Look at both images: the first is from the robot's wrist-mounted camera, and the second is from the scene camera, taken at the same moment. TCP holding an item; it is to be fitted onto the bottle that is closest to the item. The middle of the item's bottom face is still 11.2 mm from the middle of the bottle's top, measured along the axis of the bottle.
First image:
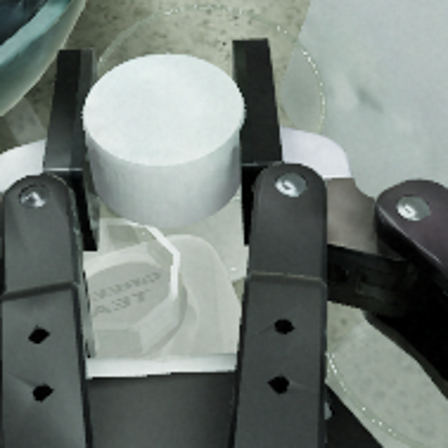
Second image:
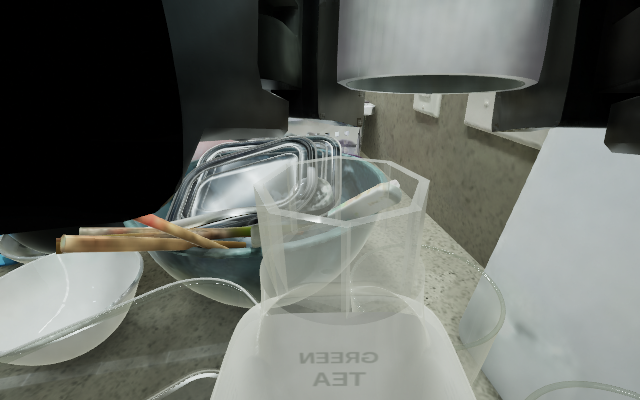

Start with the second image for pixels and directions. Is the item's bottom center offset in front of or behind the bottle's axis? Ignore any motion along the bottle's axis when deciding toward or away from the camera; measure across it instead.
behind
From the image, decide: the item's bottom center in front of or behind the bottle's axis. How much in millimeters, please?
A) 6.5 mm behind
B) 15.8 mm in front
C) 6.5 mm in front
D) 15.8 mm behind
D
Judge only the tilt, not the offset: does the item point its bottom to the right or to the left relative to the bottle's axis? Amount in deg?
1° left
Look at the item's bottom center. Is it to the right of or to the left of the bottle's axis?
right
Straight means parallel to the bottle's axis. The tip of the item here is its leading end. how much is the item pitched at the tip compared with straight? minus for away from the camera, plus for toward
+12°
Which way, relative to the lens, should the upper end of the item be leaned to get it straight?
Toward the lens
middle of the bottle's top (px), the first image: (119, 272)
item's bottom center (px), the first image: (167, 166)
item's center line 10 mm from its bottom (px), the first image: (164, 131)
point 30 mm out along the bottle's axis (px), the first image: (103, 200)
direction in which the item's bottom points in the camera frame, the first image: [0.05, 0.72, 0.69]
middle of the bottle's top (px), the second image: (341, 182)
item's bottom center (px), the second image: (428, 86)
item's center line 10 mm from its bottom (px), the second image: (435, 18)
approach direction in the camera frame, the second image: [0.03, 0.90, 0.43]
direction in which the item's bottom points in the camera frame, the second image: [-0.03, 0.97, 0.25]
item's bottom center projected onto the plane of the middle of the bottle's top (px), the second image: (420, 152)
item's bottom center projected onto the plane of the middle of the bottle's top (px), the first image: (170, 194)
